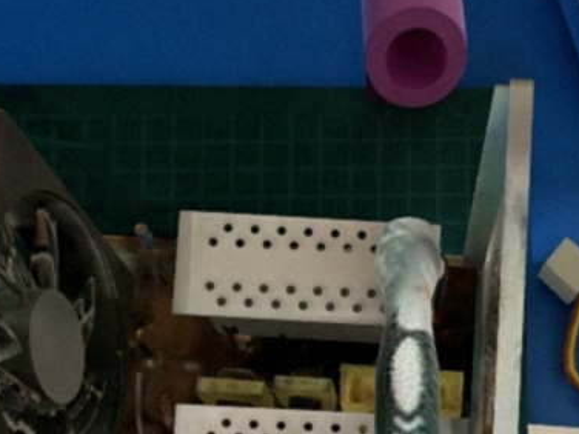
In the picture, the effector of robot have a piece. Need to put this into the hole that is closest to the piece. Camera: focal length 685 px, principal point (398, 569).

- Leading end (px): (408, 237)
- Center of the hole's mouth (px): (416, 60)
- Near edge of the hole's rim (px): (414, 27)
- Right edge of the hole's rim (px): (447, 56)
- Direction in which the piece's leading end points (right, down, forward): [0.01, -0.98, 0.22]
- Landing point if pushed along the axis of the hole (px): (396, 60)
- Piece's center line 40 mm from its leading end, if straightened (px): (418, 382)

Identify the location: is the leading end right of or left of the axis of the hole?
Left

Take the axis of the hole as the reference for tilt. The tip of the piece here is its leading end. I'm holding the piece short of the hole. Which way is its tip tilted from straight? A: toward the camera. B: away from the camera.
A

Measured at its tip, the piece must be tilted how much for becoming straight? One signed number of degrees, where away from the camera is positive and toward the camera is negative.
+3°

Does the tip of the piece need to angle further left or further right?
Further left

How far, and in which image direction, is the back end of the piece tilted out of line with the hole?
4° to the left
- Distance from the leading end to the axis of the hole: 5.3 mm
